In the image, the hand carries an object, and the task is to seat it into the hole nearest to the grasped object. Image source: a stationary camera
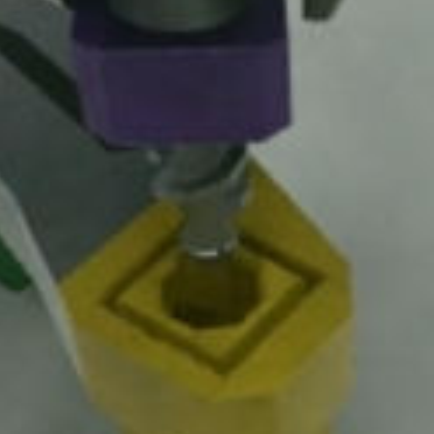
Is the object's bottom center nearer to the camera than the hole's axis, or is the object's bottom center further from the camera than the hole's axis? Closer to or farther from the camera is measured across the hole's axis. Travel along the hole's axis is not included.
Further
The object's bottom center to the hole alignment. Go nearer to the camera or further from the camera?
Nearer
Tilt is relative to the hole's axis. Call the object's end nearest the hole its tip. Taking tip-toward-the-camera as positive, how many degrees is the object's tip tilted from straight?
5 degrees
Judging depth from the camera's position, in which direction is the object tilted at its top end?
Away from the camera's position
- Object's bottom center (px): (209, 254)
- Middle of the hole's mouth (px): (210, 287)
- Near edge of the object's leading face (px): (211, 271)
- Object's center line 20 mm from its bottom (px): (194, 113)
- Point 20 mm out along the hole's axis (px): (196, 158)
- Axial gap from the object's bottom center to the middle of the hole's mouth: 1.2 mm
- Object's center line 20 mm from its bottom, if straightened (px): (196, 122)
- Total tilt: 5°
